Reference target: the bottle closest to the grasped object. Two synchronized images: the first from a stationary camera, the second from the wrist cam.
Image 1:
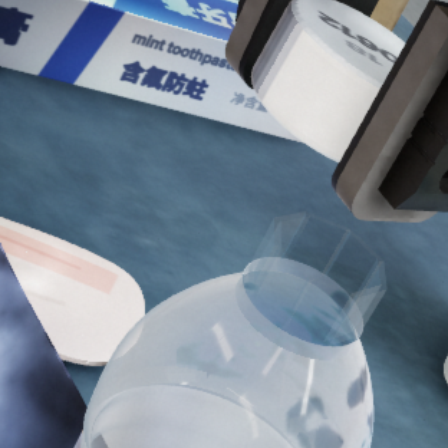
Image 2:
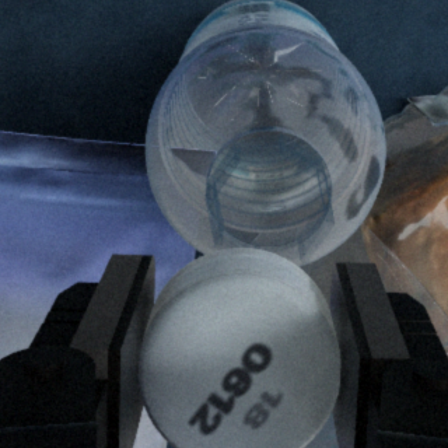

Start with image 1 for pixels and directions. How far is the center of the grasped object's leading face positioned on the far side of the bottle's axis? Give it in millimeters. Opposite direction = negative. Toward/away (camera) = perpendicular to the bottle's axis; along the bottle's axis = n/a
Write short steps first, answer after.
Image 1: leading end at [326, 122], bottle at [331, 253]
Image 2: leading end at [240, 335], bottle at [270, 211]
Let g be the gap along the axis, d the offset away from image 1's camera, and s the offset to the right in image 1
s ≈ -12.2 mm
In image 1 it looks 19.2 mm out along the axis: 0.87 g + 0.49 d + 0.01 s = 19.2
In image 2 it looks 19.7 mm out along the axis: 0.32 g - 0.78 d - 0.54 s = 19.7
Solving: g = 25.7 mm, d = -6.3 mm
=> -6.3
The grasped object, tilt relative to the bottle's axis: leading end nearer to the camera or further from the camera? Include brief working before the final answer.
If it were straight, the grasped object would be seen about 66° from end-on
It's seen about 70° from end-on
Its back end leans 70 - 66 = 4° further from the camera, so its leading end points nearer to the camera
=> nearer
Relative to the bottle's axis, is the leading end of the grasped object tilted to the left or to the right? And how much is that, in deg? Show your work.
Leading end at [326, 122]
10 mm back along its center line: [354, 75]
If it were straight, that would be at [351, 74]
The difference has a component of 3.2 px to the right
At about 5.97 px/mm, that's 3.2 / 5.97 = 0.5 mm
Its back end leans asin(0.5 / 10) = 3° that way, so its leading end points to the left
=> left, 3°
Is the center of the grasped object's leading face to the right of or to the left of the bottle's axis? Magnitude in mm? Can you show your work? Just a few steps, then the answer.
Leading end at [326, 122], bottle at [331, 253]
Gap along the axis ≈ 25.7 mm
Pushed straight on, it lands at [266, 235]
Its miss has a component of 65.7 px to the left
Scale that way ≈ 5.38 px/mm
Offset = 65.7 / 5.38 = 12.2 mm
=> left, 12.2 mm
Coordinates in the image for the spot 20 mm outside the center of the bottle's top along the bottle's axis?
[378, 170]
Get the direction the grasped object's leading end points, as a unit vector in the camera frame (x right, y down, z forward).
[-0.54, 0.69, 0.47]
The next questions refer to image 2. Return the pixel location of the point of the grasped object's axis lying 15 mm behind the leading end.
[239, 372]
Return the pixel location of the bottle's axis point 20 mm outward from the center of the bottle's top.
[273, 250]
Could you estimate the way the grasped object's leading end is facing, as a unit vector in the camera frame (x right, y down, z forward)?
[-0.03, -0.08, 1.00]
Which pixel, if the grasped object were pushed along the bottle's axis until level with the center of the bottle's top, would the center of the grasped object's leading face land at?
[241, 274]
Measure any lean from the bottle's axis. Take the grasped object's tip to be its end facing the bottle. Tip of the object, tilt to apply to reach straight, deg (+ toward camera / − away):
5°
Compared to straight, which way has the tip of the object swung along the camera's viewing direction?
Away from the camera
